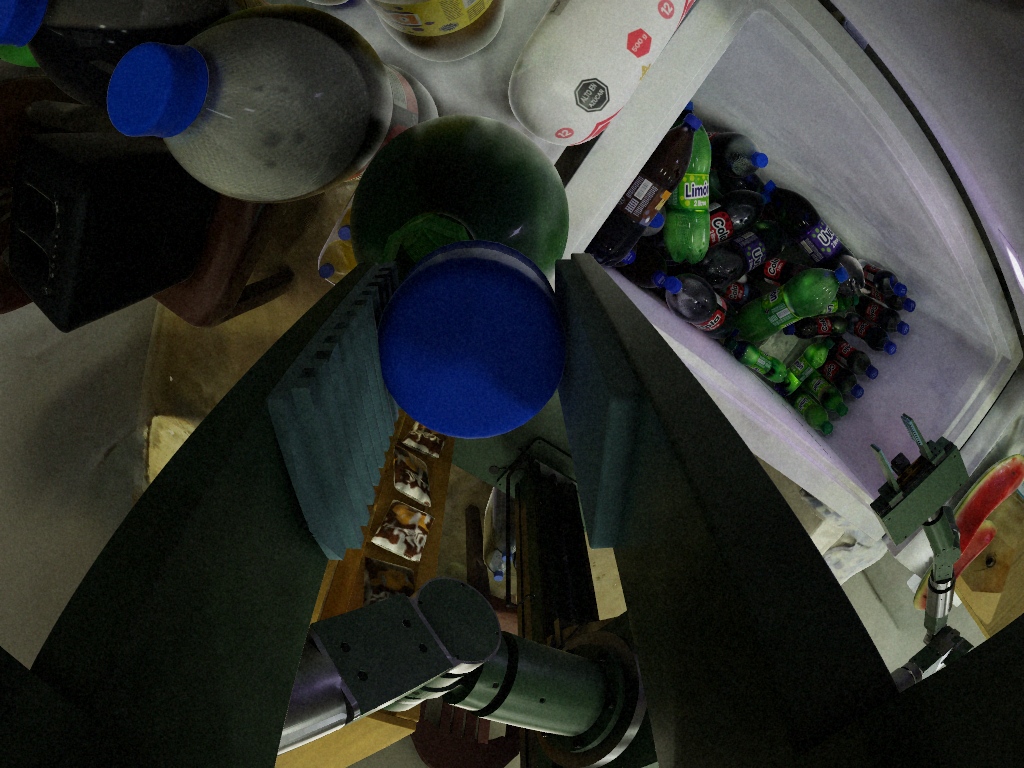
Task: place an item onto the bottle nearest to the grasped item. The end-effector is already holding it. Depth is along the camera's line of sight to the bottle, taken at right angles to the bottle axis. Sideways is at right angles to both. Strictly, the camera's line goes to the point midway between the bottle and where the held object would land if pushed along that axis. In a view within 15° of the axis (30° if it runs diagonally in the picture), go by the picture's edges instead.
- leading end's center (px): (475, 324)
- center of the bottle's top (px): (424, 269)
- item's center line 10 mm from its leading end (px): (472, 340)
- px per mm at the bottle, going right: 3.8
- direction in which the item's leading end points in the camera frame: [-0.03, -0.39, 0.92]
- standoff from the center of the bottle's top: 34.4 mm
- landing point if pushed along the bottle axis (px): (484, 278)
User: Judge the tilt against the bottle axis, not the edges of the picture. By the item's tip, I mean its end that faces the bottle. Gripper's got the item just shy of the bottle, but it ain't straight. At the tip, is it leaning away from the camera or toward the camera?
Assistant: Away
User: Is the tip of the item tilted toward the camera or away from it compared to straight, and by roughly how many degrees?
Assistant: Away from the camera, 5°
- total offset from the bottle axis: 15.6 mm
